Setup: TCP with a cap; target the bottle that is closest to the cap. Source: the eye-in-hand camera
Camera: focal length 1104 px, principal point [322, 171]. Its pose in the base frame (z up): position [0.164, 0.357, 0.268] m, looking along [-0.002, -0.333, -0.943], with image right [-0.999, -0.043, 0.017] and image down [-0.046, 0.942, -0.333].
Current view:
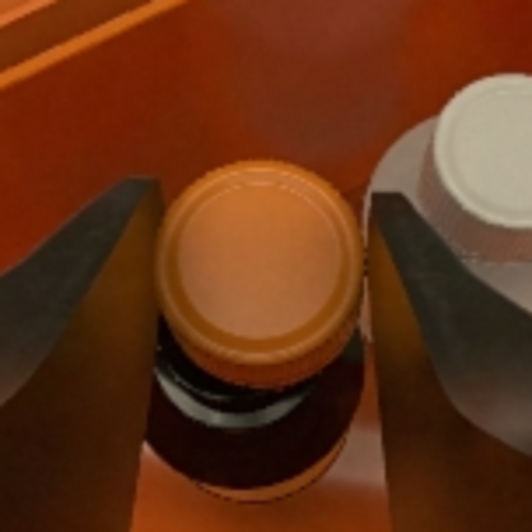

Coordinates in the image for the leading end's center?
[263, 286]
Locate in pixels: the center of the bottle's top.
[232, 324]
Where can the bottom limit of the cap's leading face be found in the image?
[261, 387]
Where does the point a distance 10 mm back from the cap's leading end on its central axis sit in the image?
[260, 270]
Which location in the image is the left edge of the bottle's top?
[154, 324]
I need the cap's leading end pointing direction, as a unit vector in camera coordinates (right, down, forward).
[-0.01, 0.32, 0.95]
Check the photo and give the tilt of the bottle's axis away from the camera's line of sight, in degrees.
12.1
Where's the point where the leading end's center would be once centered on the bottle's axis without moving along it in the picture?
[227, 306]
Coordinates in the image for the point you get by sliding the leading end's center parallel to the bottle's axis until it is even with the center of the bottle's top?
[266, 305]
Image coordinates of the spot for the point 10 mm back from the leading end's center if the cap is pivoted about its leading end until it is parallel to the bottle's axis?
[261, 269]
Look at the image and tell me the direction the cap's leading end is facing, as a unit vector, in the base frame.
[0.00, -0.02, -1.00]
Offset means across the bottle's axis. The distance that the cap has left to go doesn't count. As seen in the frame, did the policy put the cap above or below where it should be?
Above
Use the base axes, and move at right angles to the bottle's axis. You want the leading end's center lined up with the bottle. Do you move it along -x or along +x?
+x
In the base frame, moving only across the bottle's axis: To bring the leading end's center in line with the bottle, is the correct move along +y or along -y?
+y
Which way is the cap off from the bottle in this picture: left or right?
right
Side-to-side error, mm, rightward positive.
5.2 mm
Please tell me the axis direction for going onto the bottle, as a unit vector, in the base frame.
[0.00, 0.00, -1.00]
